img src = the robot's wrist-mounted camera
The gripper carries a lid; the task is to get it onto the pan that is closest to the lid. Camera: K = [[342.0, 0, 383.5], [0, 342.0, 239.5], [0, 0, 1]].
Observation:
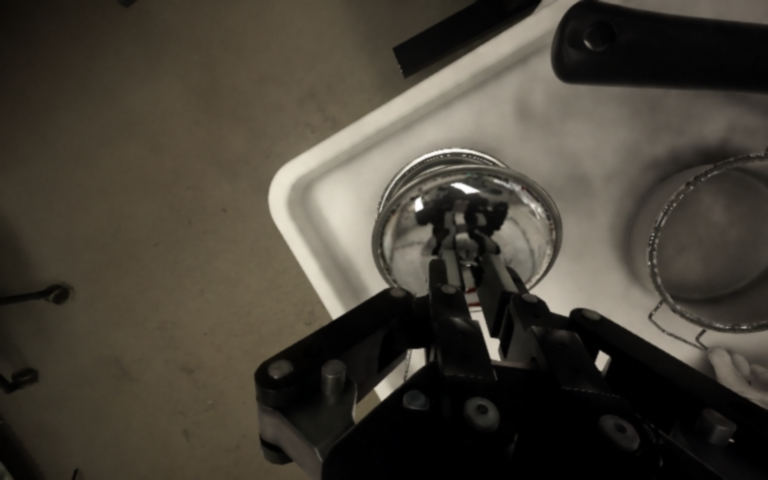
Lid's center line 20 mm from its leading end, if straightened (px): (466, 257)
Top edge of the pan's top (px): (455, 147)
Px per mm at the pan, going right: 1.6
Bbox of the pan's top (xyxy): [374, 148, 534, 303]
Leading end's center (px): (462, 248)
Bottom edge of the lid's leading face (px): (455, 311)
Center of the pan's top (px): (452, 229)
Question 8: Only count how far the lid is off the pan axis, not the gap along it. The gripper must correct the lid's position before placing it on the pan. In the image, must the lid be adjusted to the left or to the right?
To the left
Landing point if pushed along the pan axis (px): (457, 234)
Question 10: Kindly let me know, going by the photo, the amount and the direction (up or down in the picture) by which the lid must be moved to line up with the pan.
Up, 3 mm
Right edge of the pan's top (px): (535, 231)
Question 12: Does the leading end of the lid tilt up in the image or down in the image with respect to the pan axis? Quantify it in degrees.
Up, 24.3 degrees
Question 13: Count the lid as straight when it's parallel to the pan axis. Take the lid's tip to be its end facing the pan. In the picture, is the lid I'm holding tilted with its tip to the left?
Yes
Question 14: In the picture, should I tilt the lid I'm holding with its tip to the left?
No
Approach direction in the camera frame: [0.14, -0.20, 0.97]
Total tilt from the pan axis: 24.5 degrees
